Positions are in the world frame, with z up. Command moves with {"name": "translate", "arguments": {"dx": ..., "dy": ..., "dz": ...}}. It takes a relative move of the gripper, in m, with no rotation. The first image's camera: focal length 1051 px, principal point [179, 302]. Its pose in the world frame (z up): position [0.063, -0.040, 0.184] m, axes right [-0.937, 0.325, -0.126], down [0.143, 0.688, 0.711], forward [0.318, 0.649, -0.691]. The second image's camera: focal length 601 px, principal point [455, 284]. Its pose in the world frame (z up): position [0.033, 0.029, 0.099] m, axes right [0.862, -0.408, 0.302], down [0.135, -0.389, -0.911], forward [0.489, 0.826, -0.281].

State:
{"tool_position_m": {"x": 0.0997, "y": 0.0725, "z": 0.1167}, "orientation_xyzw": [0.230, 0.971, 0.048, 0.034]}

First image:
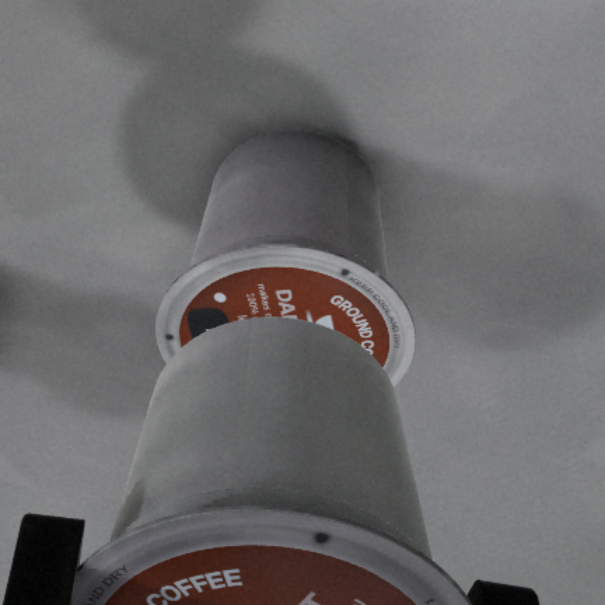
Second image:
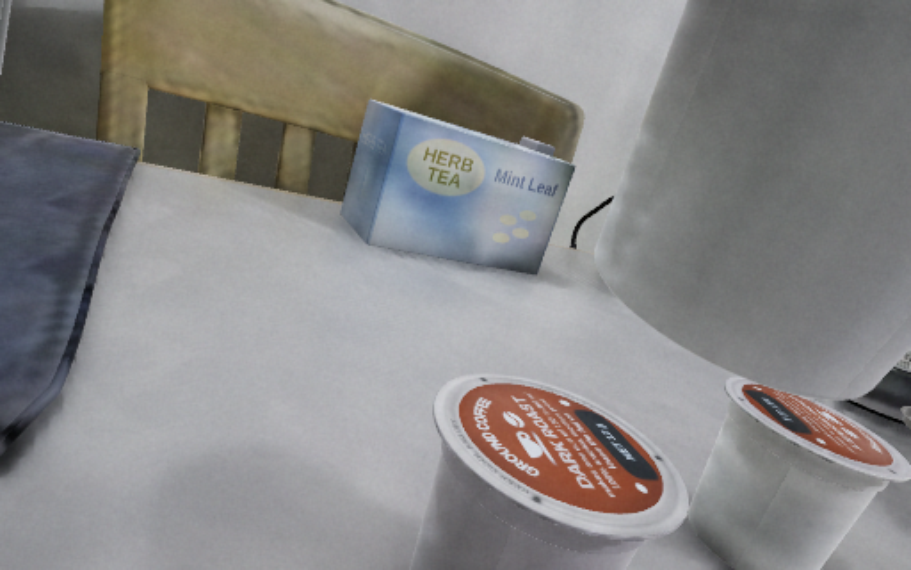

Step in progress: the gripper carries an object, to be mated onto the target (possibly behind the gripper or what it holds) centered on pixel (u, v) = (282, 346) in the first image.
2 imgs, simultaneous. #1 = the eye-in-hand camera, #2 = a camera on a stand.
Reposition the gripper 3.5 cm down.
{"name": "translate", "arguments": {"dx": 0.0000, "dy": 0.0000, "dz": -0.0350}}
